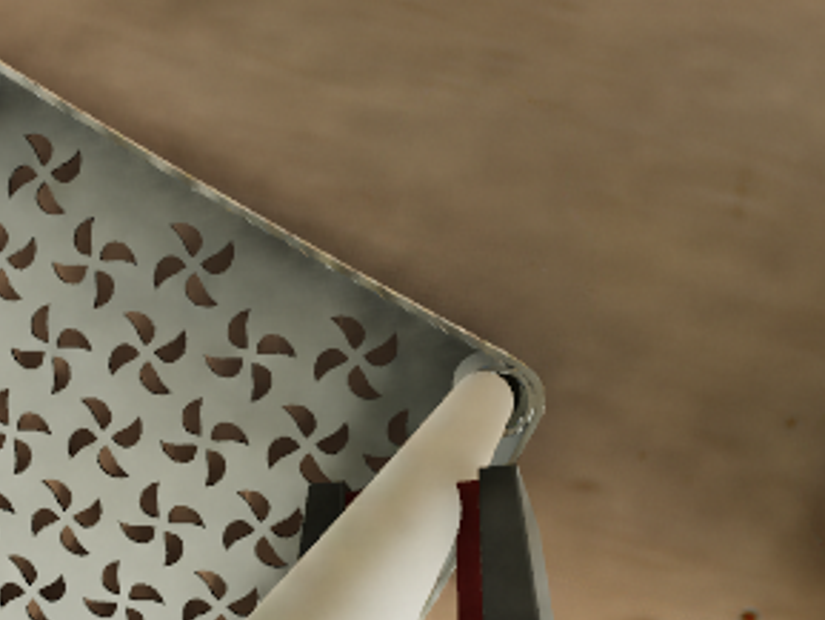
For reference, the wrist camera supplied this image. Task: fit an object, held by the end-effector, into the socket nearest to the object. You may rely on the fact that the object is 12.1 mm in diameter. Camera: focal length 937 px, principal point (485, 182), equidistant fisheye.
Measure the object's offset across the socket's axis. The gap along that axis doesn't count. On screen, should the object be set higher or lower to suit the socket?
lower

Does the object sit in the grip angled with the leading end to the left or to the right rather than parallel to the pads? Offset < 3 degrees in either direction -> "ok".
ok
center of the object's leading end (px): (483, 401)
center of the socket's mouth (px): (497, 401)
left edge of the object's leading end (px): (453, 400)
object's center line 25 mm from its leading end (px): (467, 426)
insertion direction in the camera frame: [-0.09, 0.06, 0.99]

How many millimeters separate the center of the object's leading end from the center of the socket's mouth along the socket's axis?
Can't tell exactly when looking along the axis: about 0 to 17 mm. A side view would settle it.
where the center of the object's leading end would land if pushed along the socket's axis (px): (479, 393)
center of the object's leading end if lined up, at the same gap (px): (502, 410)
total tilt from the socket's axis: 11.6 degrees
